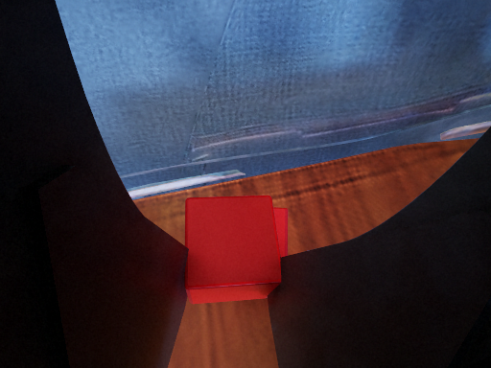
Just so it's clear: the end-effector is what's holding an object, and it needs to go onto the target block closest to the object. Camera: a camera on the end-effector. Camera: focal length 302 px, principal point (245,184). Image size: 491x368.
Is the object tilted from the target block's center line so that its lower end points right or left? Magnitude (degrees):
Left, 9°
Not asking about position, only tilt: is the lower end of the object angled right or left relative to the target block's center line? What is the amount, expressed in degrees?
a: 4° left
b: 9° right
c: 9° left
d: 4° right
c
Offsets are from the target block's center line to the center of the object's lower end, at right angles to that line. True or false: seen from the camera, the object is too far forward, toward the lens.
True
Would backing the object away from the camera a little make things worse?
No
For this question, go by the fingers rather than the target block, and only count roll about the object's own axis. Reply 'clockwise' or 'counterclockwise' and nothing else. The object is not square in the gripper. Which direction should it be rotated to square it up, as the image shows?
clockwise
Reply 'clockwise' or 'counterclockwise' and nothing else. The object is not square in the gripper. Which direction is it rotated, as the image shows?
counterclockwise
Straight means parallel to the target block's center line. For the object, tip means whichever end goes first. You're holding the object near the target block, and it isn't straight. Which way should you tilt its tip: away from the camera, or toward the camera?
toward
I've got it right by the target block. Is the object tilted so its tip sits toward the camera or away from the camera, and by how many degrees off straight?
Tip away from the camera, 5°
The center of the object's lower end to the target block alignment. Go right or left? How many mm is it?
Right, 14.7 mm
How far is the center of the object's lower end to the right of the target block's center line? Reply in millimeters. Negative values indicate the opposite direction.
-14.7
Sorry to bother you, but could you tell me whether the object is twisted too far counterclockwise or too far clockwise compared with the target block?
Counterclockwise
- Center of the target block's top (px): (256,233)
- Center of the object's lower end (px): (227,262)
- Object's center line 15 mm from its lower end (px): (229,250)
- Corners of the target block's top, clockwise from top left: (229,204), (288,206), (287,266), (221,262)
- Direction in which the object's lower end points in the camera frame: [-0.11, 0.49, 0.86]
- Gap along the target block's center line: 14.1 mm
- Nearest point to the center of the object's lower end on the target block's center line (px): (255,220)
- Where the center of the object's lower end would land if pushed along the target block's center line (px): (230,272)
